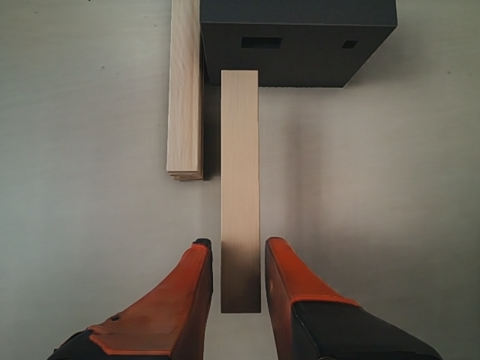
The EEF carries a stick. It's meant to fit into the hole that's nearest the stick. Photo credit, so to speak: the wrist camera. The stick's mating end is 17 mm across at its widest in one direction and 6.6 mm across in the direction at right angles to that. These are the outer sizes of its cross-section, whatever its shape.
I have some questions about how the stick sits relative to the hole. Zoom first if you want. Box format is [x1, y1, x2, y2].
[110, 0, 330, 220]
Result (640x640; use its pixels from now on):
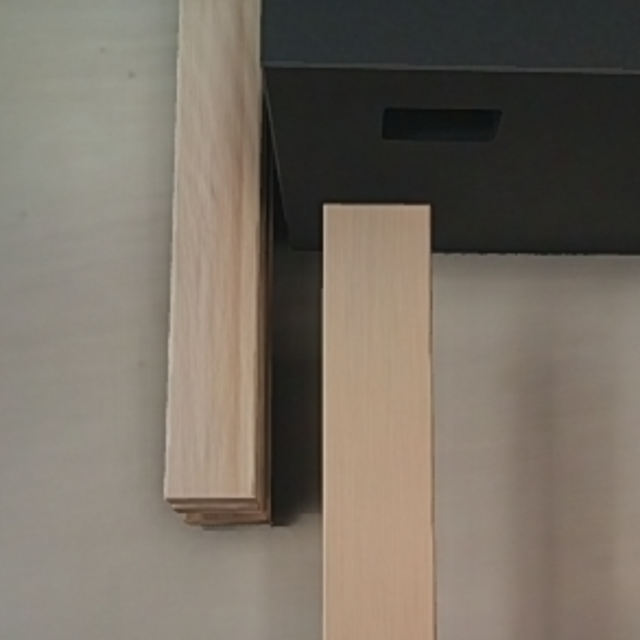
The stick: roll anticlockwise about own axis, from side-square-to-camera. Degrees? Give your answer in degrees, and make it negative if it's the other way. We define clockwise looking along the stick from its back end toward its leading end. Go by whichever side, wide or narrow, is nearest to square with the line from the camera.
-1
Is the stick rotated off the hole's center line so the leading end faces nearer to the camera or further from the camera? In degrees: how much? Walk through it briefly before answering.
If it were straight, the stick would be seen about 61° from end-on
It's seen about 62° from end-on
Its back end leans 62 - 61 = 1° further from the camera, so its leading end points nearer to the camera
Answer: 1° nearer
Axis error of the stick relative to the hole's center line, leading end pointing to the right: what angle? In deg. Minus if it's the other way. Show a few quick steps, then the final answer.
Leading end at (376, 212)
50 mm back along its center line: (378, 520)
If it were straight, that would be at (378, 519)
The difference has a component of 0.8 px to the left
At about 6.47 px/mm, that's 0.8 / 6.47 = 0.1 mm
Its back end leans asin(0.1 / 50) = 0° that way
Answer: 0
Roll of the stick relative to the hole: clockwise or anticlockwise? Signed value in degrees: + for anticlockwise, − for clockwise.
1
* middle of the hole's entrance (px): (440, 125)
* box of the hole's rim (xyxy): [381, 107, 503, 142]
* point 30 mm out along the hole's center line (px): (443, 300)
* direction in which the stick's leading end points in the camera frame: [0.00, -0.99, 0.11]
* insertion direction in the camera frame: [-0.01, -0.99, 0.13]
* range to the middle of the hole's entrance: 14.6 cm
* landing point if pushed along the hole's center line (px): (376, 125)
